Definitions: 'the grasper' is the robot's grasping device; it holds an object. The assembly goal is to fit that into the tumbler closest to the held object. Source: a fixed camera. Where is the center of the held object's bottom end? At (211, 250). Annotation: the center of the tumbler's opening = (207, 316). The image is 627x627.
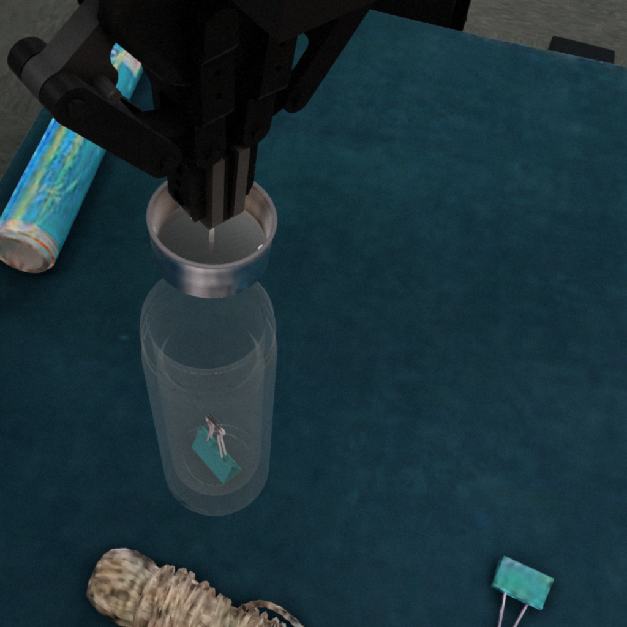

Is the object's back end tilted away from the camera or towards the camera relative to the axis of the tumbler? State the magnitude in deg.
Away, 1.8°
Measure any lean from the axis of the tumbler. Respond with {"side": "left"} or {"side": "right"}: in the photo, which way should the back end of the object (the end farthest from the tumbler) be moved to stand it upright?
{"side": "left"}
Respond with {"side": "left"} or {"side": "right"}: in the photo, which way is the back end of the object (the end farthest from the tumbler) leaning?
{"side": "right"}
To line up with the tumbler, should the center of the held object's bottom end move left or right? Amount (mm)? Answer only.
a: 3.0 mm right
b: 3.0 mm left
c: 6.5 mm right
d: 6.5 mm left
b
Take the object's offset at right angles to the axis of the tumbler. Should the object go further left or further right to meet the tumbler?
left
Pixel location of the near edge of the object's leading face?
(214, 298)
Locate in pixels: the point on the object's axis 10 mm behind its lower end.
(211, 235)
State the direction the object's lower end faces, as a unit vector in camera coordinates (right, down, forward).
[-0.12, 0.56, 0.82]
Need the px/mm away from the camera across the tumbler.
1.8
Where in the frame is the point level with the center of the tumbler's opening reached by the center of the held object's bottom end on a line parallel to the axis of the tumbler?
(214, 320)
